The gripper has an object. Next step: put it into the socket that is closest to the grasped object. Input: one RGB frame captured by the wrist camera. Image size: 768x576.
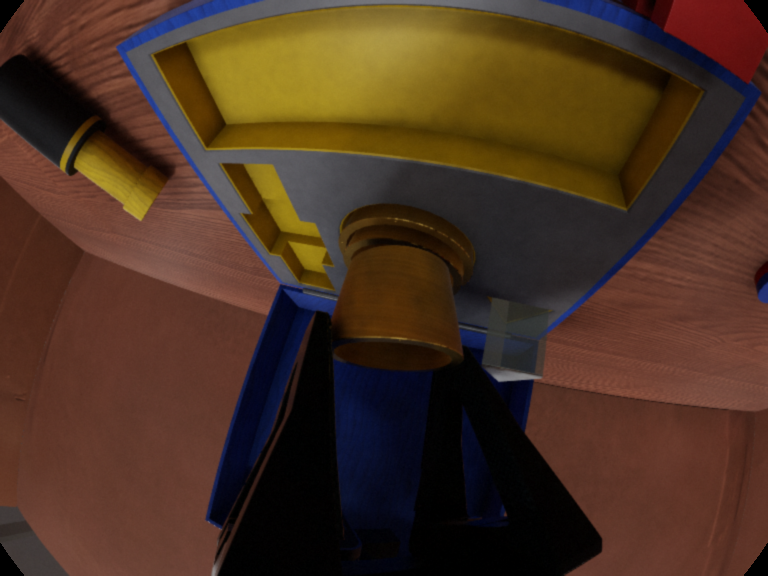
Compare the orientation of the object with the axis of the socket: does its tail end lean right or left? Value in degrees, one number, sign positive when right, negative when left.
10

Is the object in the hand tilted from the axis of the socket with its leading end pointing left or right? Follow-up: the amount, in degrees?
10 degrees left

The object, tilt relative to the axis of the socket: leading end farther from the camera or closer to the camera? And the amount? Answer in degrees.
3 degrees farther

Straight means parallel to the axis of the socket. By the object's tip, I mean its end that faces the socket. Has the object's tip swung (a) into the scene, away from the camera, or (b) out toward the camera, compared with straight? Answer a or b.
a

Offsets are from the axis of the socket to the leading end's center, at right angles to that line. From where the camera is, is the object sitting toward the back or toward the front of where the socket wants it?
front

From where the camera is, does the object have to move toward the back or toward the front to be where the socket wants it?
back

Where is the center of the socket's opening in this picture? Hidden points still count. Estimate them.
(401, 274)

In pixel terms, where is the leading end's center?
(399, 272)

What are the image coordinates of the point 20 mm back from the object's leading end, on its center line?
(394, 327)

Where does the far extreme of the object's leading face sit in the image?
(393, 292)

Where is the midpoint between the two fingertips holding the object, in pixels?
(390, 340)

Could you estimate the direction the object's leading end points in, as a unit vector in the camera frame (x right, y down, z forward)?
[0.09, -0.90, 0.43]

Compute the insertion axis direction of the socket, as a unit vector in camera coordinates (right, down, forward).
[0.26, -0.88, 0.39]

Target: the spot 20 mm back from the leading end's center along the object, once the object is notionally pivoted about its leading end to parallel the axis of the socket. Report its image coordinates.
(383, 326)
